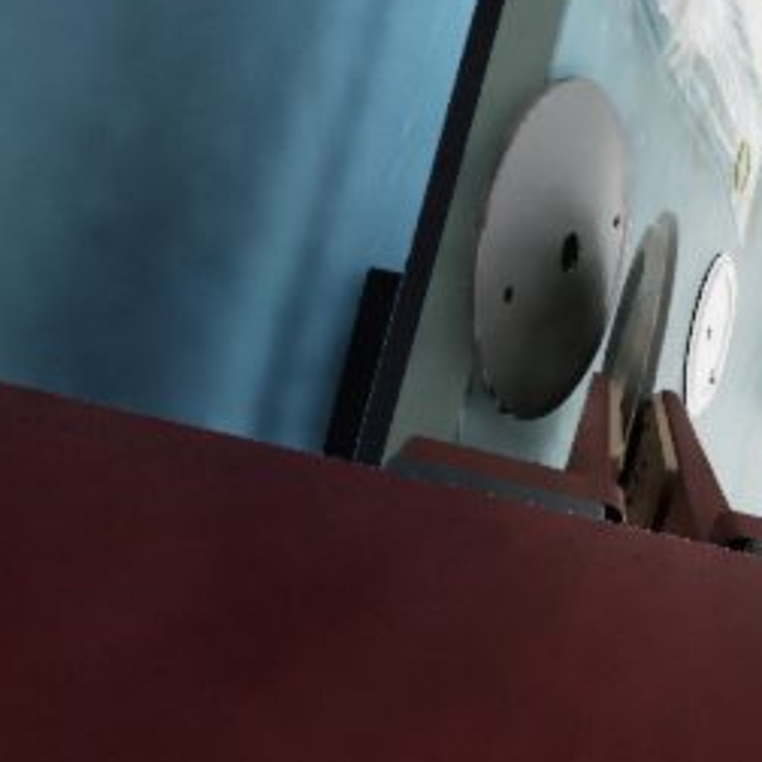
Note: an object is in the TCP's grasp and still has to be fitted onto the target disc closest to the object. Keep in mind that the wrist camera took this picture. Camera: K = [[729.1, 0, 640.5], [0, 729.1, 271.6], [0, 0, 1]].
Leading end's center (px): (608,381)
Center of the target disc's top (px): (570,252)

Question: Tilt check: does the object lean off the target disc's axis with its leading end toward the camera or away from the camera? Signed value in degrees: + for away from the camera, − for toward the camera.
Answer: -23

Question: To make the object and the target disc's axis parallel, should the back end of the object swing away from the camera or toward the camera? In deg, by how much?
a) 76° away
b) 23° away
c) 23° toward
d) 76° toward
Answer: c
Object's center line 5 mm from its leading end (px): (626,386)
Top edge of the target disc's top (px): (606,88)
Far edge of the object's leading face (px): (601,366)
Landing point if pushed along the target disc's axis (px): (540,365)
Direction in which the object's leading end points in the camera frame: [-0.96, -0.25, -0.09]

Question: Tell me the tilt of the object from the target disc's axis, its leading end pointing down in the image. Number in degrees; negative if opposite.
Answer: -2

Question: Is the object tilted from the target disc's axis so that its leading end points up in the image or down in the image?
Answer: Up
